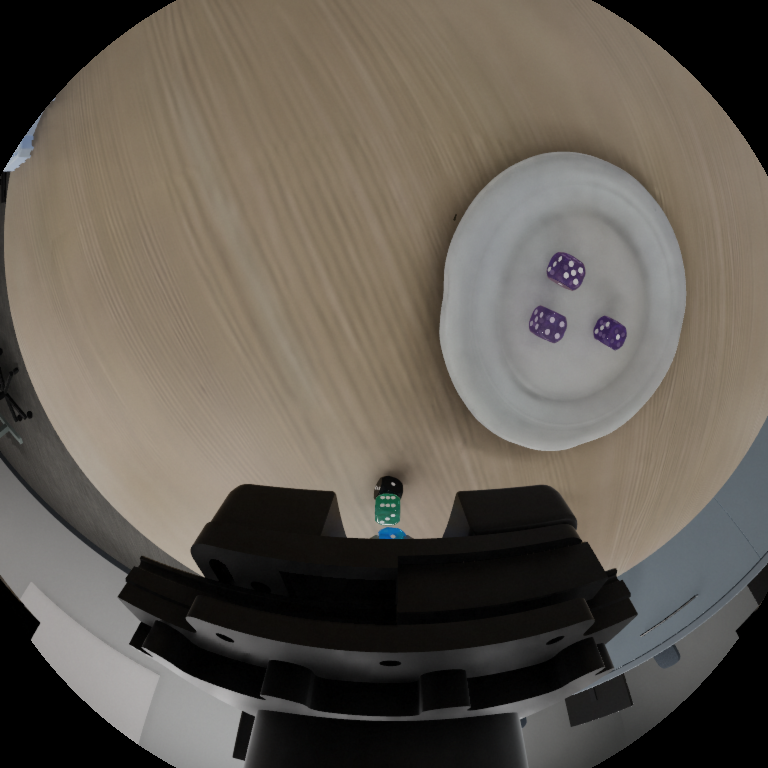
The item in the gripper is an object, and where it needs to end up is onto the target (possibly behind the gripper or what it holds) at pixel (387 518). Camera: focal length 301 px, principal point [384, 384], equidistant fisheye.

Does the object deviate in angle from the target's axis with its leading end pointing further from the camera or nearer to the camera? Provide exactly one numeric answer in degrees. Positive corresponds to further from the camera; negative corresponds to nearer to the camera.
+4
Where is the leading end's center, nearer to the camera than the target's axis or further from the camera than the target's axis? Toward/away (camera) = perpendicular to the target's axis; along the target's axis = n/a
further
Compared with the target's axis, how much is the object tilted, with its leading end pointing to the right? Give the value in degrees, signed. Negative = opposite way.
0
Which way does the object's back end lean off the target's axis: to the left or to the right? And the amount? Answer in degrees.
0°
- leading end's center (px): [390, 534]
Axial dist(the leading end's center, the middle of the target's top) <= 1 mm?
no
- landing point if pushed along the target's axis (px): [390, 521]
